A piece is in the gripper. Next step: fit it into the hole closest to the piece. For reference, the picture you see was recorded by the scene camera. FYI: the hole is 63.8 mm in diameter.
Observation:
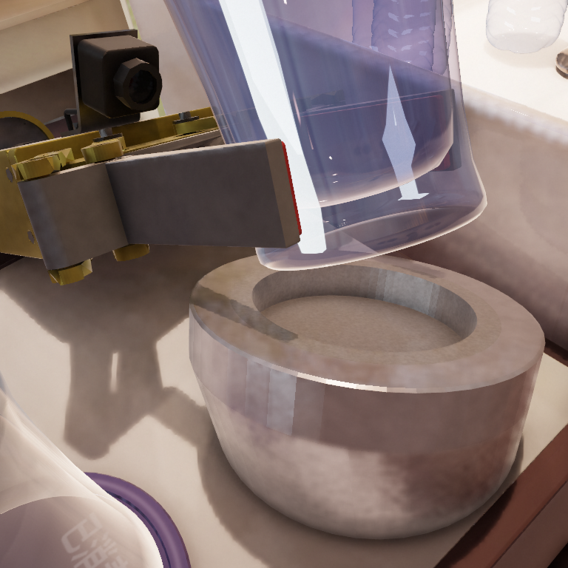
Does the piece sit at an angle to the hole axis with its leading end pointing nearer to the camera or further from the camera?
Nearer

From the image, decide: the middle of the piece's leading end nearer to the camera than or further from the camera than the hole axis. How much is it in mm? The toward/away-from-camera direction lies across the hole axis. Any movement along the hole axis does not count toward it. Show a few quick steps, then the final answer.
Leading end at (370, 235), hole at (362, 300)
Gap along the axis ≈ 19.6 mm
Pushed straight in, it lands at (362, 301)
Its miss has a component of 1.1 px nearer to the camera
Scale that way ≈ 1.27 px/mm
Offset = 1.1 / 1.27 = 0.9 mm
=> Nearer, 0.9 mm

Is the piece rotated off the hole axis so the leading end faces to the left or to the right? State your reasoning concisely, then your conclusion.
Leading end at (370, 235)
50 mm back along its center line: (323, 50)
If it were straight, that would be at (395, 39)
The difference has a component of 71.8 px to the left
At about 3.99 px/mm, that's 71.8 / 3.99 = 18.0 mm
Its tail end leans asin(18.0 / 50) = 21° that way, so its leading end points to the right
=> Right

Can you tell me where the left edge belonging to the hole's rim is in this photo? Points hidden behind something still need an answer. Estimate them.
(254, 286)

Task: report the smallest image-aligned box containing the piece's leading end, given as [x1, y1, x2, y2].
[263, 203, 487, 273]

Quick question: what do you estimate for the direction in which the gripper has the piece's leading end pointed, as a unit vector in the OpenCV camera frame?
[0.28, 0.94, 0.21]

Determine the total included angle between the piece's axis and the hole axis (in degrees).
22°
